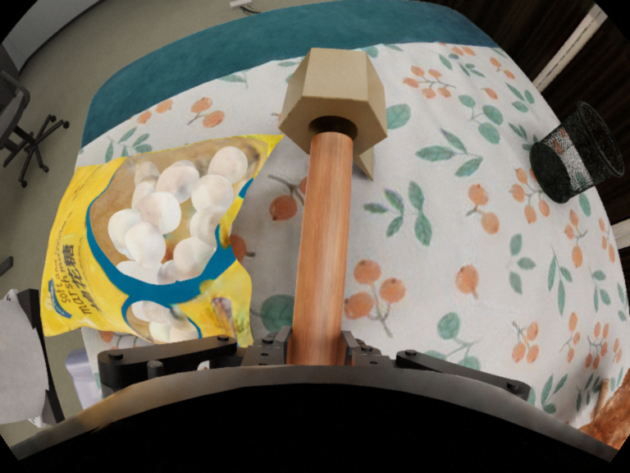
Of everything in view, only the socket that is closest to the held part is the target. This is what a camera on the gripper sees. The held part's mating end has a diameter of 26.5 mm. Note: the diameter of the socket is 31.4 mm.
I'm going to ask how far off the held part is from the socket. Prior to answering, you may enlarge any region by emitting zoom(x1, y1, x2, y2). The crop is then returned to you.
zoom(230, 10, 480, 260)
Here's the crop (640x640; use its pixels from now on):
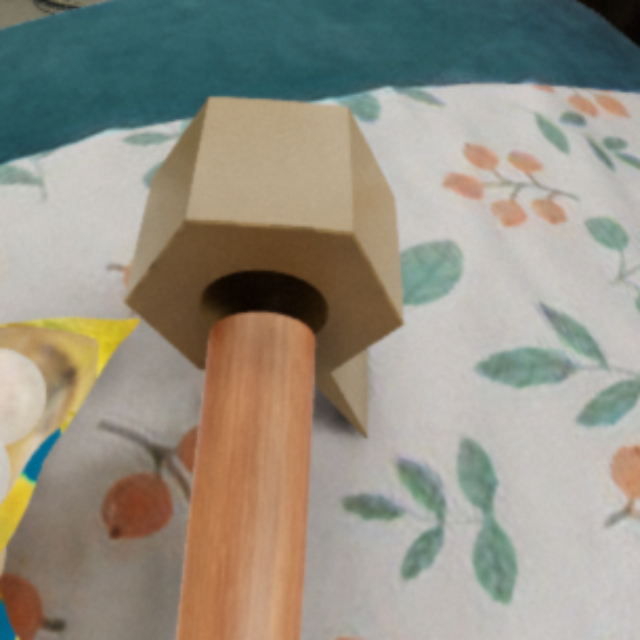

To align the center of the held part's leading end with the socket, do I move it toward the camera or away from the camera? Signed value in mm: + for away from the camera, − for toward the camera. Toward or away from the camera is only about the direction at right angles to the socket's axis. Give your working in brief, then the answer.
Leading end at (262, 337), socket at (263, 311)
Gap along the axis ≈ 4.3 mm
Pushed straight in, it lands at (263, 324)
Its miss has a component of 12.9 px away from the camera
Scale that way ≈ 2.39 px/mm
Offset = 12.9 / 2.39 = 5.4 mm
Answer: -5.4

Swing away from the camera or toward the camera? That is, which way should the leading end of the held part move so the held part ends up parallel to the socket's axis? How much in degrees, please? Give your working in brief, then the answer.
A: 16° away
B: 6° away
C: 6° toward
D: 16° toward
If it were straight, the held part would be seen about 55° from end-on
It's seen about 61° from end-on
Its tail end leans 61 - 55 = 6° away from the camera, so its leading end points toward the camera
Answer: B

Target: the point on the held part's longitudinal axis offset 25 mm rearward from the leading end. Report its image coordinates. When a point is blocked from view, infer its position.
(256, 430)

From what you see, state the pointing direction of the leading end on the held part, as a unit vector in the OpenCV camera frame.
[0.08, -0.99, 0.13]

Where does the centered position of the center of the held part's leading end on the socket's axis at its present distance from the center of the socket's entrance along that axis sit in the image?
(262, 325)
